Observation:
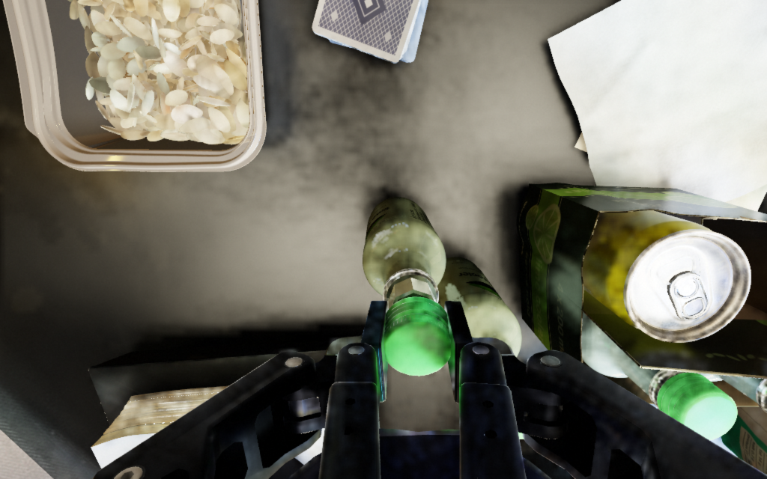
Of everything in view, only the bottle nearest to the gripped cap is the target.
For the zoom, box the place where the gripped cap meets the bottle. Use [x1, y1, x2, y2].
[360, 250, 480, 370]
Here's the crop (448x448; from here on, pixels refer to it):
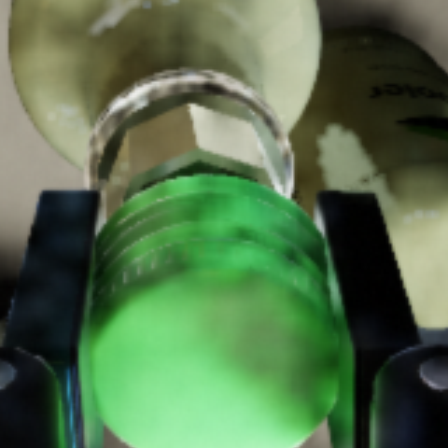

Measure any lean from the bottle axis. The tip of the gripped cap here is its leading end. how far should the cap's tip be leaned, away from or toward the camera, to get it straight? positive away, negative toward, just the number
+9°

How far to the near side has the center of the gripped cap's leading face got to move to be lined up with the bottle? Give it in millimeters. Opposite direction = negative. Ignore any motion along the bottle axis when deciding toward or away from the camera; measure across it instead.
1

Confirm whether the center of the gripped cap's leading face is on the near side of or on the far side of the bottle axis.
Far side

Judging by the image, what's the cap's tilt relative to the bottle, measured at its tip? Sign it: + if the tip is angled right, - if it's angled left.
6°
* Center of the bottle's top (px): (201, 234)
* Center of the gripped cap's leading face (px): (209, 269)
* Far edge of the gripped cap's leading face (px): (229, 363)
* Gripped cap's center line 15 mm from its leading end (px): (211, 363)
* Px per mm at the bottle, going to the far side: 8.3
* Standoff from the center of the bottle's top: 7 mm
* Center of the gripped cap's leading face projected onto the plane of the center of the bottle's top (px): (203, 239)
